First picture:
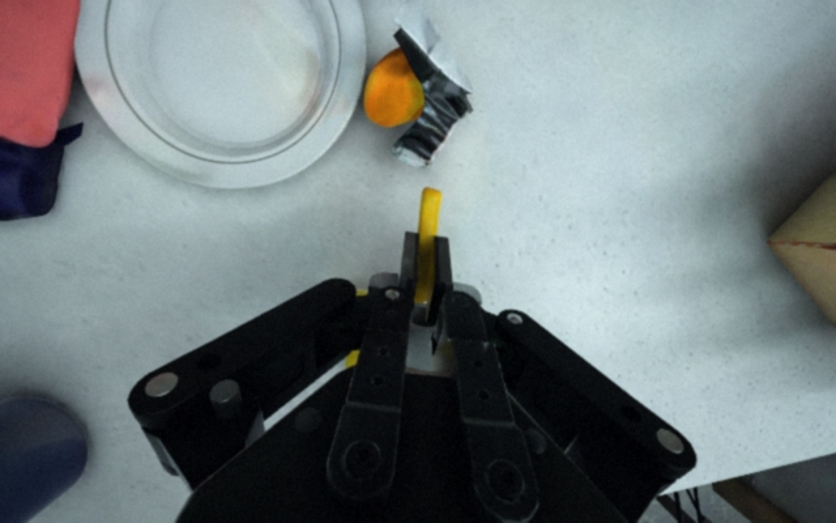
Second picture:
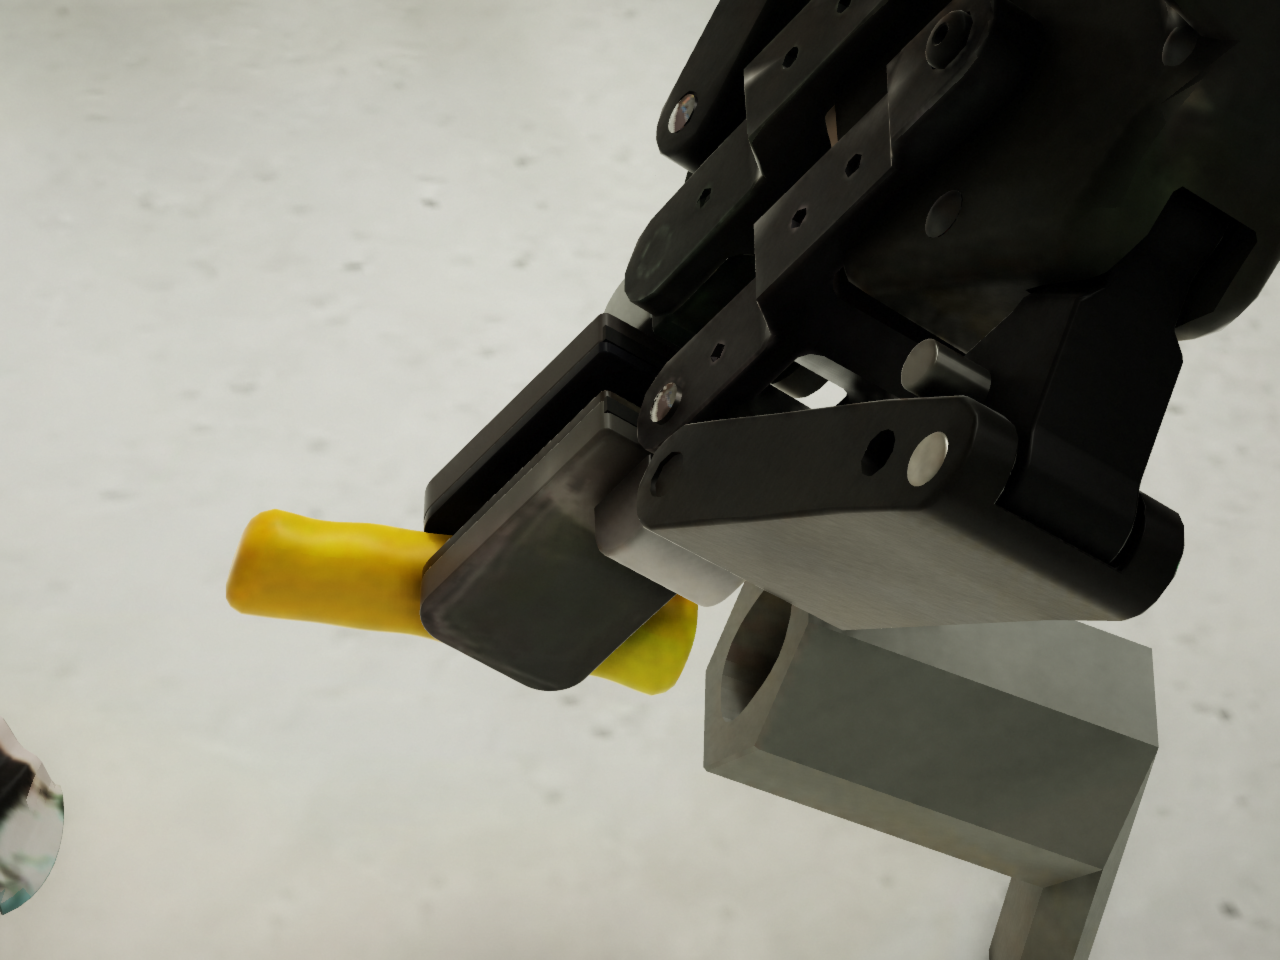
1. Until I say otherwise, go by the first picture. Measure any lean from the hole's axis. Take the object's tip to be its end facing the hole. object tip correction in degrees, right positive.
-3.0
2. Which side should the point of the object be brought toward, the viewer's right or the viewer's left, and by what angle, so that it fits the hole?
The viewer's left, 3.0°
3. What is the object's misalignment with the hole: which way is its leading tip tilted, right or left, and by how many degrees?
Right, 3.0 degrees
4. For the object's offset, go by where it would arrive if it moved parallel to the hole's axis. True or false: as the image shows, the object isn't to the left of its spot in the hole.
False
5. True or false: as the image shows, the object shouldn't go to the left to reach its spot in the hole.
True
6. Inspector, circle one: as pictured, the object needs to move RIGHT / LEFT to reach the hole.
Right
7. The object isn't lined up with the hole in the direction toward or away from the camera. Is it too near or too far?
Too near
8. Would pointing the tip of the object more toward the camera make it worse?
Yes
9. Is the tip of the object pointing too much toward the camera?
Yes
